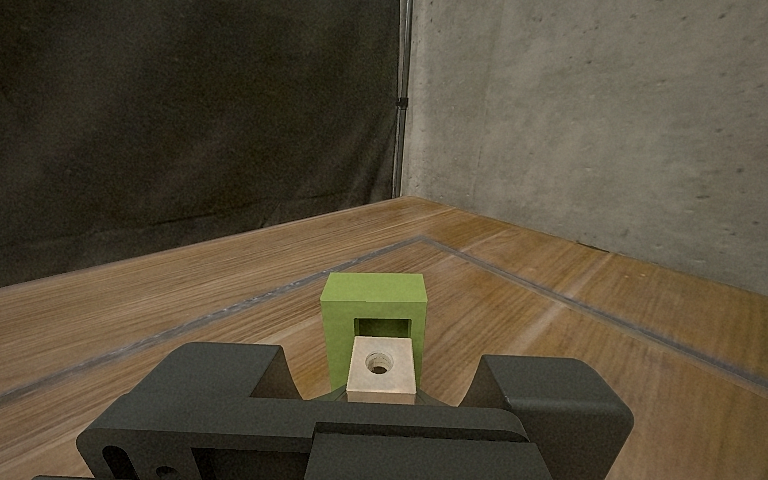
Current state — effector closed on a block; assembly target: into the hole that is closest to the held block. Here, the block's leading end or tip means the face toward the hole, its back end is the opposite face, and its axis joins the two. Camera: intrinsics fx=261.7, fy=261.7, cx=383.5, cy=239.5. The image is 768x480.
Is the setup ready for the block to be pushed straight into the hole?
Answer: No. Move the block 6 mm toward the viewer. Then slide it straight in.
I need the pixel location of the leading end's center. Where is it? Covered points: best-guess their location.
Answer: [381, 376]
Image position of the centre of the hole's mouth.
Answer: [382, 360]
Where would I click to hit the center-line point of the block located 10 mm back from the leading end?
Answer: [381, 393]
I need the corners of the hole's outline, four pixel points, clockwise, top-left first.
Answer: [353, 318], [411, 319], [407, 397], [358, 396]
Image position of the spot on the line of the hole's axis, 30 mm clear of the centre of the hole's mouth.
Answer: [380, 413]
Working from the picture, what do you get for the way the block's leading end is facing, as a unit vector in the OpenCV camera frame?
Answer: [0.02, -0.43, 0.90]
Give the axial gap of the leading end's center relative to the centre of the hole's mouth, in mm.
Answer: 6
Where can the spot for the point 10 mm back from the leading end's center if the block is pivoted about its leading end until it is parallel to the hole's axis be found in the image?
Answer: [381, 392]
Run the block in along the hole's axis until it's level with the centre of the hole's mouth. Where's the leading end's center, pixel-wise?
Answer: [382, 367]
